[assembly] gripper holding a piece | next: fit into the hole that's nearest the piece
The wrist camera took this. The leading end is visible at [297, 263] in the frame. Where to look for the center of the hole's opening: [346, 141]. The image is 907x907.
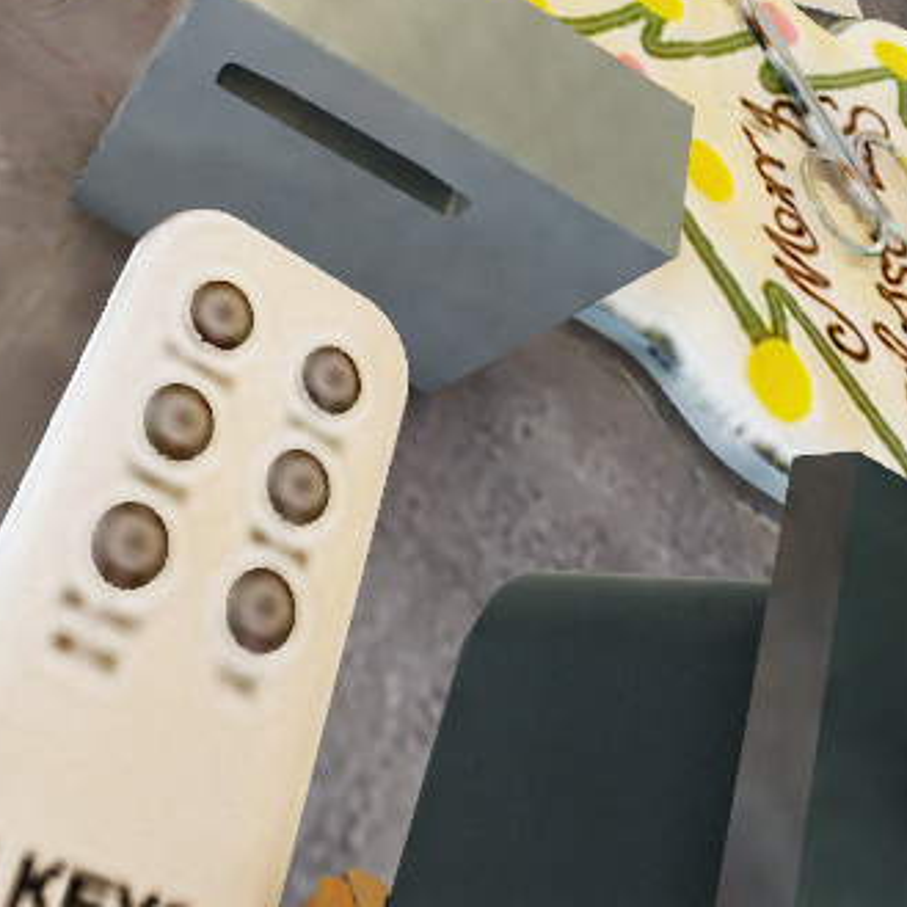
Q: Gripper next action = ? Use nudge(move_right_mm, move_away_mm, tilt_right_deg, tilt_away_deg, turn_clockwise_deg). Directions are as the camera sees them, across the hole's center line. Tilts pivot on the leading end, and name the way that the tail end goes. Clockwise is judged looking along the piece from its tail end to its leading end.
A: nudge(0.5, 0.3, -1, 0, -7)

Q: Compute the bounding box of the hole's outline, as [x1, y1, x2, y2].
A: [215, 62, 470, 216]

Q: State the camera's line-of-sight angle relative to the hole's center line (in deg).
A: 52 deg

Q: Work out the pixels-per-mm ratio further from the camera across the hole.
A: 4.5

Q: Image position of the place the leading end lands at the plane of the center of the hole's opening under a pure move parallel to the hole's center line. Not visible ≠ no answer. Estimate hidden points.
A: [343, 139]

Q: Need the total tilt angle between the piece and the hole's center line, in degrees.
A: 1 deg
